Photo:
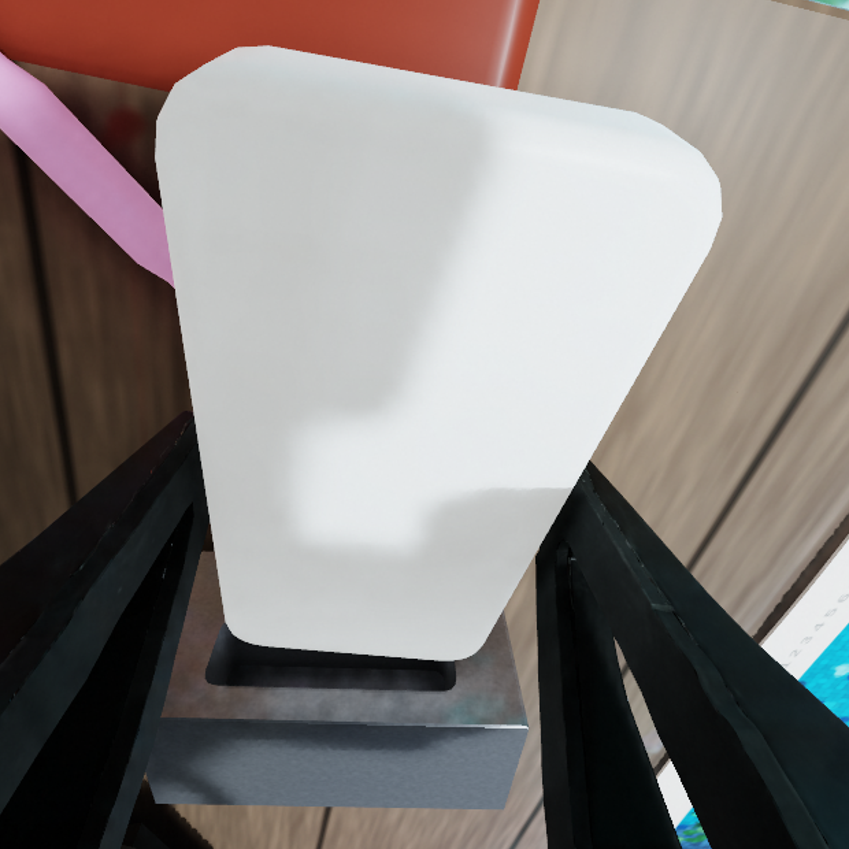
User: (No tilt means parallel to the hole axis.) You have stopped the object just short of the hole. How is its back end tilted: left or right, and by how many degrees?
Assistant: Right, 4°
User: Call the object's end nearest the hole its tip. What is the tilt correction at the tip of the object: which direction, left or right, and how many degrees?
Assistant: Right, 4°
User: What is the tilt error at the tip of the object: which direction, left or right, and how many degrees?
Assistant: Left, 4°
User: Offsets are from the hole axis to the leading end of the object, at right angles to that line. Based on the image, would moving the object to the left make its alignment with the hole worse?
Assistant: No
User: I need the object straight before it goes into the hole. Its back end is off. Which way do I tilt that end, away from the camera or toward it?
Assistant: Away from the camera.
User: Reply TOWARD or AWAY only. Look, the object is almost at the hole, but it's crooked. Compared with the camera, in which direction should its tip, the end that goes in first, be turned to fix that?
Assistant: TOWARD
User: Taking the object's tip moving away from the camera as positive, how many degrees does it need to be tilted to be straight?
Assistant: -13°
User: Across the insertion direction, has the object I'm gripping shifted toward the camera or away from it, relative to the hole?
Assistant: It has shifted away from the camera.
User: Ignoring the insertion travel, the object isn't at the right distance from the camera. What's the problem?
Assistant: It's too far from the camera.
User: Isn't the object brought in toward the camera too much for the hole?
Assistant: No
